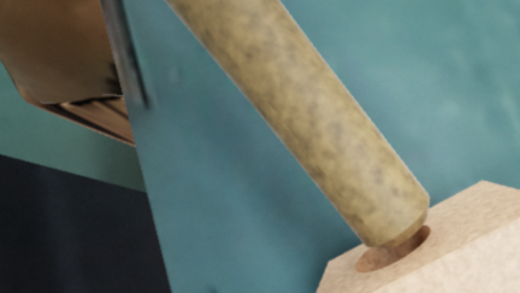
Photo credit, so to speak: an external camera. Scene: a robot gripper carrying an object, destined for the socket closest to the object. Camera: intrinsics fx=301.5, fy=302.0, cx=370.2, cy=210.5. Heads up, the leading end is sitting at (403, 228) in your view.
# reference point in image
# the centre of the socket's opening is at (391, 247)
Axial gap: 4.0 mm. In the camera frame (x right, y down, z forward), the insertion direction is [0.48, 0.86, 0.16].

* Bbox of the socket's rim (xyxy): [354, 225, 430, 272]
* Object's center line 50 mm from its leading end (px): (255, 43)
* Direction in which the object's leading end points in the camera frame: [0.62, 0.75, 0.24]
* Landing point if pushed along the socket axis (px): (411, 242)
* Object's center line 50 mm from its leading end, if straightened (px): (293, 27)

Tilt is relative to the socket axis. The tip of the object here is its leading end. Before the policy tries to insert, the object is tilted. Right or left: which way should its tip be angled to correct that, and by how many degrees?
Left, 9.7 degrees

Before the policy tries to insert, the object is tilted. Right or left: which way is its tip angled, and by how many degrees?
Right, 9.7 degrees

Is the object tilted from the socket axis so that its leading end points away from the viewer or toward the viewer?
Away

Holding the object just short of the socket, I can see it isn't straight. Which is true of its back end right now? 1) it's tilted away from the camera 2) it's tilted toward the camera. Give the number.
2

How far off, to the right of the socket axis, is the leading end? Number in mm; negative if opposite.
4.8

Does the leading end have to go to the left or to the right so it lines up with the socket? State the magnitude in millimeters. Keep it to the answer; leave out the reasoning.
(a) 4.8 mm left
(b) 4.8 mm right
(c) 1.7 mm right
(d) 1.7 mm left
a

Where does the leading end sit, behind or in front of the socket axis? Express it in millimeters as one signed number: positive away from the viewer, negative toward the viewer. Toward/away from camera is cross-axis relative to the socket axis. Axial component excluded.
-4.3
